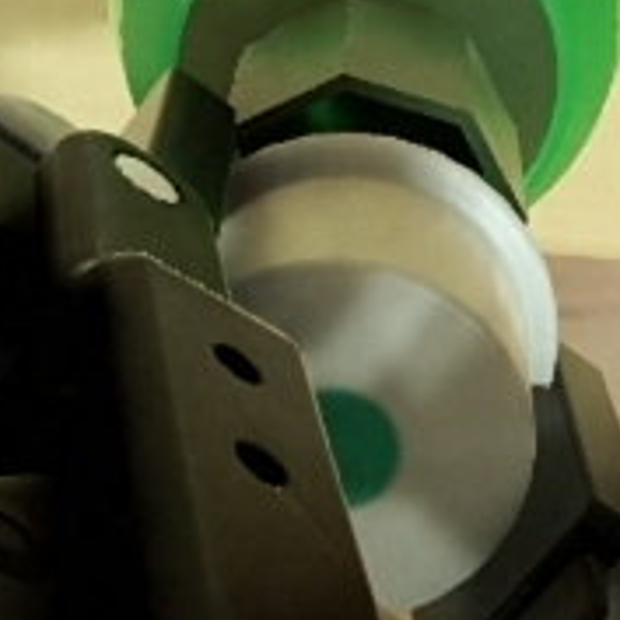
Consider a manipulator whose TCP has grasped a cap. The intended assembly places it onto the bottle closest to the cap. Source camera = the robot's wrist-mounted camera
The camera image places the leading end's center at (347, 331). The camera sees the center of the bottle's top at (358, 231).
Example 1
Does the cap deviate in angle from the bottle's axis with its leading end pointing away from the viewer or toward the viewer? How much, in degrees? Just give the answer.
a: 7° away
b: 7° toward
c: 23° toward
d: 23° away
a
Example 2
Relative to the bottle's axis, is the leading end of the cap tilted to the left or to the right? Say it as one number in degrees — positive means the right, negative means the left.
+1
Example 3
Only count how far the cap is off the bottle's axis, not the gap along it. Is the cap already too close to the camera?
No
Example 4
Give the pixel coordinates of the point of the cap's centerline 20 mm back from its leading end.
(334, 430)
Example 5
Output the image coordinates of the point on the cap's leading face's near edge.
(360, 129)
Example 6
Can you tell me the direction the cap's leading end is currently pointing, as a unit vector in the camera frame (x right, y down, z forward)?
[0.04, -0.34, 0.94]
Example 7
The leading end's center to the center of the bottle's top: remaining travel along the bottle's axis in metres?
0.0049 m
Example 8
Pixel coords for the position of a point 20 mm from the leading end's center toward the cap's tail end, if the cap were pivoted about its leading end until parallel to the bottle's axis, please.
(339, 460)
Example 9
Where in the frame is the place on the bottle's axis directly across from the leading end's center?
(357, 257)
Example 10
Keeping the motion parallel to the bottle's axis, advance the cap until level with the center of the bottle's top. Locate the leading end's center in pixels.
(349, 304)
